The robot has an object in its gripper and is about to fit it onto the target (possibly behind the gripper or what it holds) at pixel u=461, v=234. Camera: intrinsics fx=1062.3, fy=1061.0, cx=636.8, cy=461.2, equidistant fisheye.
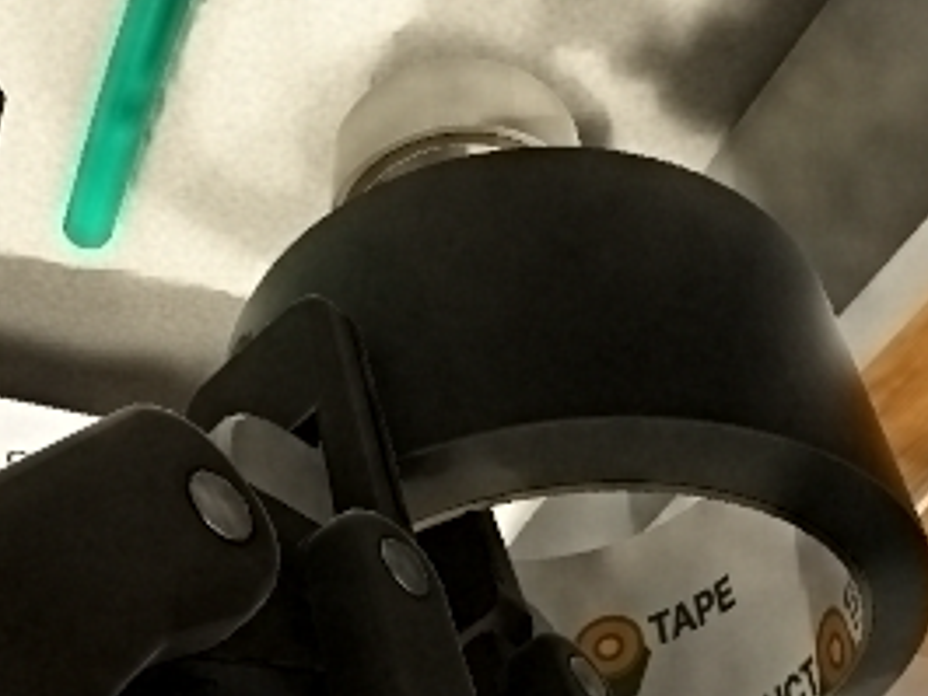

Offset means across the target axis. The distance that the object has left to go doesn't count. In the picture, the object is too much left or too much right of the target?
Too much right

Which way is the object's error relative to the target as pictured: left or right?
Right

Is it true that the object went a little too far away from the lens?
Yes

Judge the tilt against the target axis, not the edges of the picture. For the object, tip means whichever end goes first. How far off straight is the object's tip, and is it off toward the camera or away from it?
4°, away from the camera

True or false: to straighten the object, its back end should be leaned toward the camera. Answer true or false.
false

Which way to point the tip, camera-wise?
Toward the camera.
